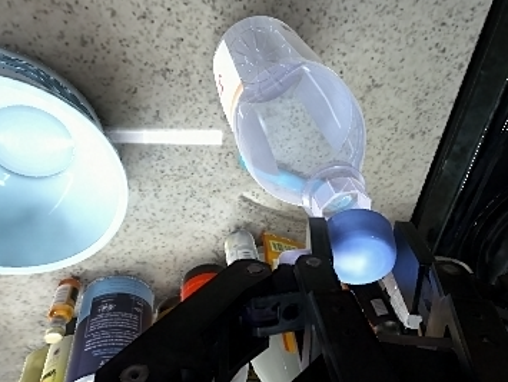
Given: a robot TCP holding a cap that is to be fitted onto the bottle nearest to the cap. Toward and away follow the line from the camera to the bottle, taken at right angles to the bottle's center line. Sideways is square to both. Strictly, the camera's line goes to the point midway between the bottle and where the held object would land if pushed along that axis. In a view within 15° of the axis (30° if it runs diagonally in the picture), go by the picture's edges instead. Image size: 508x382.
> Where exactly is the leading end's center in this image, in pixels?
(355, 236)
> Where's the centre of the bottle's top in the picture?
(345, 213)
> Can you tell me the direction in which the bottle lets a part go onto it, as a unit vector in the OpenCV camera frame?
[-0.24, -0.56, 0.80]
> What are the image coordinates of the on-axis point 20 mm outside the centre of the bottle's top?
(361, 242)
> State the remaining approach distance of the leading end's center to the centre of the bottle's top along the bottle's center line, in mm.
12.6 mm
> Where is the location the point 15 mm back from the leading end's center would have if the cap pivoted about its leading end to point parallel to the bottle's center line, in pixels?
(368, 259)
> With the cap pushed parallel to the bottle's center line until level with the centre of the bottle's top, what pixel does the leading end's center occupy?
(345, 218)
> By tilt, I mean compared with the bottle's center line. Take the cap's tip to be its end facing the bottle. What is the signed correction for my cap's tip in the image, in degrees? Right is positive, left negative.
-14°
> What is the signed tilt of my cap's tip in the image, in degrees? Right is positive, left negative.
14°
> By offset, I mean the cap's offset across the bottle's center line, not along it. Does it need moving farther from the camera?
No.
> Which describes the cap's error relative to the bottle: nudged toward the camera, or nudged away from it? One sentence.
It's nudged away from the camera.
